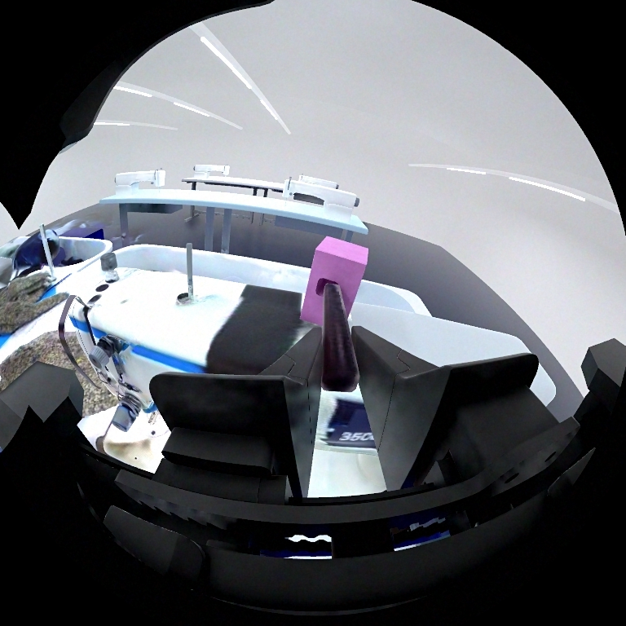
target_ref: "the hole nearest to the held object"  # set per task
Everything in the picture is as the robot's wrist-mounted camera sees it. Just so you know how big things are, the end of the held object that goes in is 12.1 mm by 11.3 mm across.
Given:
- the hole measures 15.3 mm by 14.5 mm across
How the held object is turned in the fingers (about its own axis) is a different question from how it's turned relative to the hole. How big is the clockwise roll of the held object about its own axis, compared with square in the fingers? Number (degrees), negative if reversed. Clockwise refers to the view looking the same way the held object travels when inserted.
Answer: 8.1
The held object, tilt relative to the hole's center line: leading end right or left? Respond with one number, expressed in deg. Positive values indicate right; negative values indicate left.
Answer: -11.4
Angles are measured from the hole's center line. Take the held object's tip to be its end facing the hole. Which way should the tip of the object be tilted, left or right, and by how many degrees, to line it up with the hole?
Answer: Right, 11.4 degrees
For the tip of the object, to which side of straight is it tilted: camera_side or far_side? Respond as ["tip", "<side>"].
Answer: ["tip", "far_side"]
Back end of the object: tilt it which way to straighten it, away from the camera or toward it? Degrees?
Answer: Away from the camera, 4.9°
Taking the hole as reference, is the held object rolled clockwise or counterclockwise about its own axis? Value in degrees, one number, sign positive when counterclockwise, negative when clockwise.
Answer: 6.6
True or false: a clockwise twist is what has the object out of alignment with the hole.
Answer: False
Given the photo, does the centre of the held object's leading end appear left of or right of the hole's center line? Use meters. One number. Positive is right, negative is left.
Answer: 0.0032
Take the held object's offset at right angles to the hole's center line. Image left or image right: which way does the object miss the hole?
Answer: Image right
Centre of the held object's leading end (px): (331, 289)
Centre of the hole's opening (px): (327, 288)
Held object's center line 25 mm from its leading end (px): (333, 307)
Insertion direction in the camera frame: [0.24, -0.51, 0.83]
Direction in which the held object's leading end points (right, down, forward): [0.03, -0.51, 0.86]
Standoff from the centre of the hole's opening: 0.0029 m
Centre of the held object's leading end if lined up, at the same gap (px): (326, 290)
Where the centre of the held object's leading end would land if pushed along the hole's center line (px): (332, 288)
